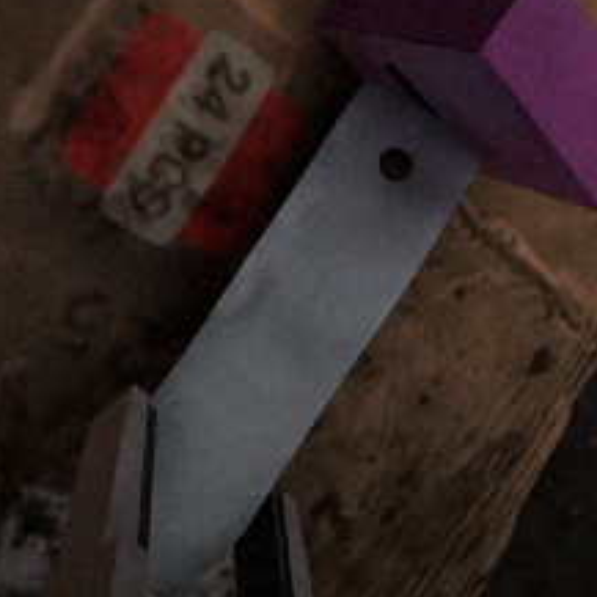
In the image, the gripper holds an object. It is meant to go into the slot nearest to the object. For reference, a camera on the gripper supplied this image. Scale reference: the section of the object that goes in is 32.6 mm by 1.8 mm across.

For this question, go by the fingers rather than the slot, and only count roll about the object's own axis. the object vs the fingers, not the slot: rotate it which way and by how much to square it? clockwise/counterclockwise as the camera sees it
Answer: clockwise, 19°
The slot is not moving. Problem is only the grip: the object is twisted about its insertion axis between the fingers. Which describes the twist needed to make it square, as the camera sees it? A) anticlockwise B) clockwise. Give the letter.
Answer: B
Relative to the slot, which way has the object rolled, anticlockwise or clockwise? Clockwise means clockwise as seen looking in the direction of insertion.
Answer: anticlockwise
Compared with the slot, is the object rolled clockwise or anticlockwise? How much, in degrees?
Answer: 33 degrees anticlockwise
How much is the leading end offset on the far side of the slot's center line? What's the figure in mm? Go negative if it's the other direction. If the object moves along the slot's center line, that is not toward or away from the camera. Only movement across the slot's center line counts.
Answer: -2
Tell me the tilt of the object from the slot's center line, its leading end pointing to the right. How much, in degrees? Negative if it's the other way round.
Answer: -1
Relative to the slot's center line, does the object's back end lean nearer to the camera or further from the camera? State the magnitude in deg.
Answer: 5 degrees nearer
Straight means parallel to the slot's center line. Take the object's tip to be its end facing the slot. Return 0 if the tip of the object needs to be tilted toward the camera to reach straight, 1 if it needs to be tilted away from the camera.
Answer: 0
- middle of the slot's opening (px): (430, 112)
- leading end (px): (431, 114)
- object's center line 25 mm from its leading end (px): (372, 202)
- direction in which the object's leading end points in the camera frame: [0.53, -0.78, 0.33]
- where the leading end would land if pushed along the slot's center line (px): (433, 110)
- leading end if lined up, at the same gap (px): (428, 115)
